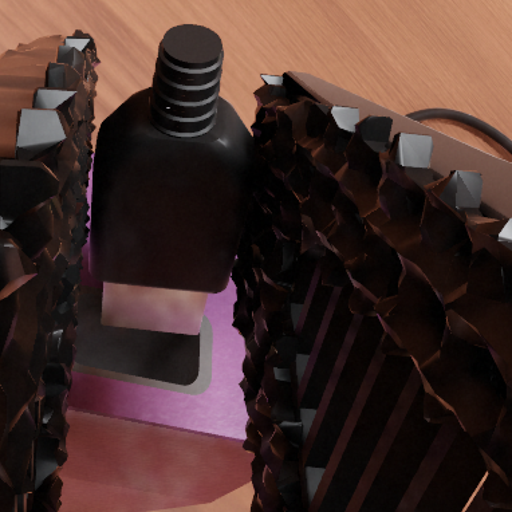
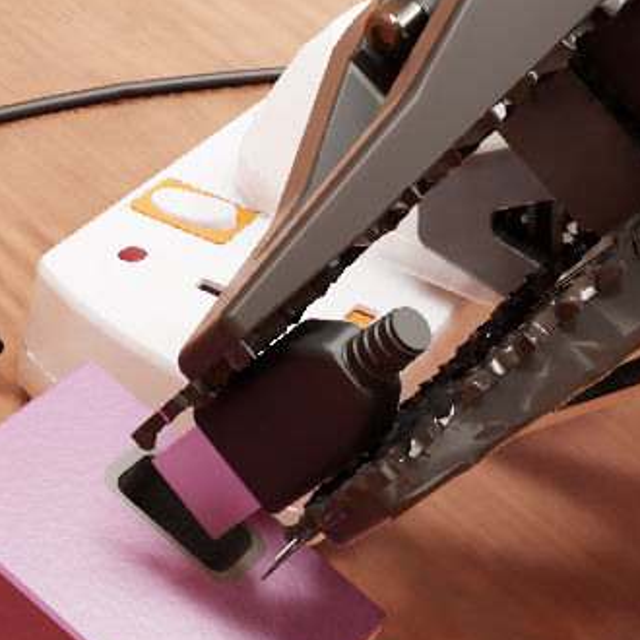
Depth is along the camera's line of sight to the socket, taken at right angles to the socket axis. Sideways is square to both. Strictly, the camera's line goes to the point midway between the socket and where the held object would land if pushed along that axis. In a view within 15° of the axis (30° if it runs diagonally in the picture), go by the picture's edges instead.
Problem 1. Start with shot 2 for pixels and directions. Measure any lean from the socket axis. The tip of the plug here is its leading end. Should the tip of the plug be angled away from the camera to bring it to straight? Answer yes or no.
no
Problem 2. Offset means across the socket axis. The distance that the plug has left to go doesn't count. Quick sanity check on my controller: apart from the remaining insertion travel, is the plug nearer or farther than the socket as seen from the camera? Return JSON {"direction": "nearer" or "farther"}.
{"direction": "nearer"}
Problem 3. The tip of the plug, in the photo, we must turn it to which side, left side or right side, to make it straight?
right
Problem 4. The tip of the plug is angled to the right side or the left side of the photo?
It is angled to the left side.
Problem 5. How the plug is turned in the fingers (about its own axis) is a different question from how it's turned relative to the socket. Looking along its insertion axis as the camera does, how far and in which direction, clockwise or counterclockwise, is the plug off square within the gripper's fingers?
It's 2° clockwise off square in the fingers.
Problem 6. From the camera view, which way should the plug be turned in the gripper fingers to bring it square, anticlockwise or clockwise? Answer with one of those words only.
anticlockwise
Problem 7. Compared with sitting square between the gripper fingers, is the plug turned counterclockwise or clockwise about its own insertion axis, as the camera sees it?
Clockwise
